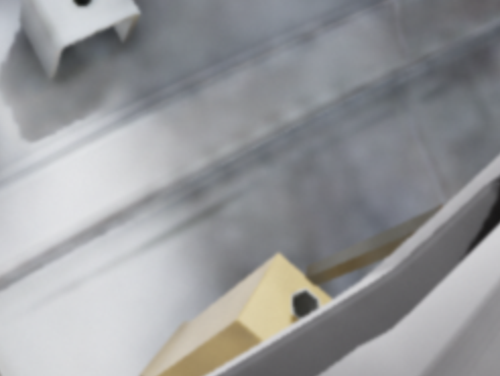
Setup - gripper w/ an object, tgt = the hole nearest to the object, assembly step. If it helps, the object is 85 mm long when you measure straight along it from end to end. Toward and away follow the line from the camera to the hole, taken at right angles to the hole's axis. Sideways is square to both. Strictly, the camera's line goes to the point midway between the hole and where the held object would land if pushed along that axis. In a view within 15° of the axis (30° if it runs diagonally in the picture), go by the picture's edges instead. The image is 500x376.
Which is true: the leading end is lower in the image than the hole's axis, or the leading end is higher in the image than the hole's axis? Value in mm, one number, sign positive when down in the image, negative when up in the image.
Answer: -5
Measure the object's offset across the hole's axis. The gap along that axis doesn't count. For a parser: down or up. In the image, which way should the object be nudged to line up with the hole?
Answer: down
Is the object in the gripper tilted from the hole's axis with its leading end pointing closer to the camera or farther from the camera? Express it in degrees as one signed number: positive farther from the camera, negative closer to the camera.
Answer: 14
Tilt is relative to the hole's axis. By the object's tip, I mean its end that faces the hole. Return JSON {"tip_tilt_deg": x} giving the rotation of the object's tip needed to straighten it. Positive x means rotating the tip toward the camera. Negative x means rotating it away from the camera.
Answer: {"tip_tilt_deg": 14}
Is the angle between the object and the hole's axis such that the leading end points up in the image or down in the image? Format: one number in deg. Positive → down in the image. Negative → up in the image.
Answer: -6
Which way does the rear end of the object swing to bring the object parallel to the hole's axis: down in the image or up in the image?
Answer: Up
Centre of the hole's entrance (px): [305, 306]
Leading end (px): [315, 274]
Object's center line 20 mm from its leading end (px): [362, 253]
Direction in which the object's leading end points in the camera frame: [-0.38, 0.21, 0.90]
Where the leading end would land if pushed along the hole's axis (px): [296, 287]
